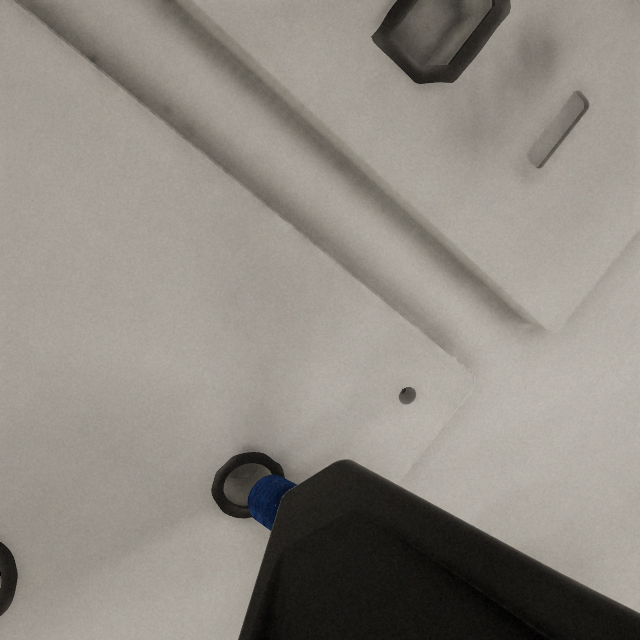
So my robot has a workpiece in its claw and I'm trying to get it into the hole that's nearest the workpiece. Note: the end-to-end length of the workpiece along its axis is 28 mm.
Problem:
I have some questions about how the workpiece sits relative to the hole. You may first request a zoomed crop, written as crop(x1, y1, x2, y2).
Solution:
crop(170, 410, 320, 560)
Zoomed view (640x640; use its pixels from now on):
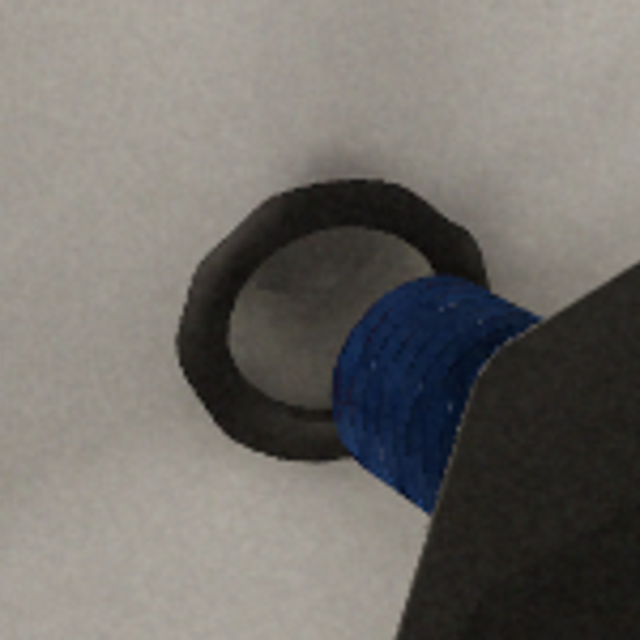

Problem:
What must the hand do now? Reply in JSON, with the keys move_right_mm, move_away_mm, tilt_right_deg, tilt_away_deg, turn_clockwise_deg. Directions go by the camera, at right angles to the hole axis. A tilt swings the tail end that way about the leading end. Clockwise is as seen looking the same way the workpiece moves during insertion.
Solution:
{"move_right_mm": -2.5, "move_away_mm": -1.2, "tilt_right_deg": -18, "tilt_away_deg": 13, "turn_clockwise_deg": 0}
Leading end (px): [421, 376]
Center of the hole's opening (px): [338, 325]
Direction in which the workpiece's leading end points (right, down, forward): [-0.50, 0.05, 0.87]
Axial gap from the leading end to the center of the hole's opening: 3.7 mm
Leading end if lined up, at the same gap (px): [352, 375]
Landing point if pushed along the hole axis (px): [403, 326]
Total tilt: 22°
